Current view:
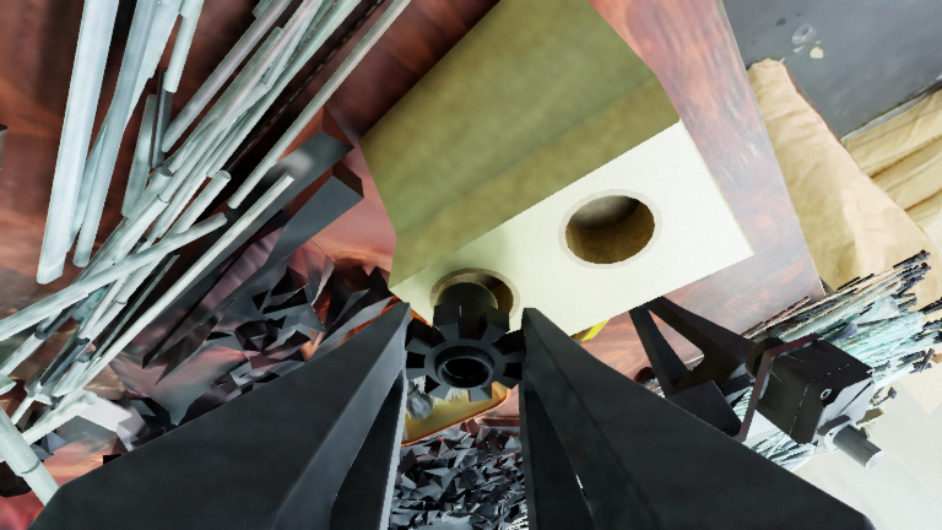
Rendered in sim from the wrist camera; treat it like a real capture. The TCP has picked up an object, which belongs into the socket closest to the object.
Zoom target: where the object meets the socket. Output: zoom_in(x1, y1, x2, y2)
zoom_in(380, 240, 560, 420)
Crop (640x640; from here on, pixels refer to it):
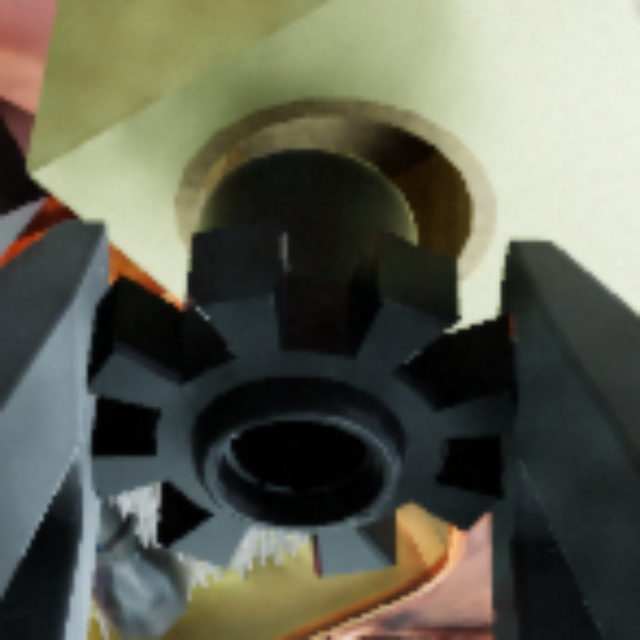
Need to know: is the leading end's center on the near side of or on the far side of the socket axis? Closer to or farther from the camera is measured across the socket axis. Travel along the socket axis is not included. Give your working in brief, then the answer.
Leading end at (306, 219), socket at (335, 217)
Gap along the axis ≈ 2.6 mm
Pushed straight in, it lands at (307, 189)
Its miss has a component of 26.4 px to the near side
Scale that way ≈ 10.82 px/mm
Offset = 26.4 / 10.82 = 2.4 mm
So: Near side
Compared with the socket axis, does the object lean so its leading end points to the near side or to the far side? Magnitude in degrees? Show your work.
If it were straight, the object would be seen about 46° from end-on
It's seen about 45° from end-on
Its tail end leans 46 - 45 = 1° to the near side, so its leading end points to the far side
So: 1 deg to the far side
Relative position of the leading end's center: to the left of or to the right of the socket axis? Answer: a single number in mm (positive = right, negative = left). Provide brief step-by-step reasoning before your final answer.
Leading end at (306, 219), socket at (335, 217)
Gap along the axis ≈ 2.6 mm
Pushed straight in, it lands at (307, 189)
Its miss has a component of 29.0 px left
Scale that way ≈ 15.37 px/mm
Offset = 29.0 / 15.37 = 1.9 mm
So: -1.9
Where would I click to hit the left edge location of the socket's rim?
(196, 212)
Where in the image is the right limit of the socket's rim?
(474, 221)
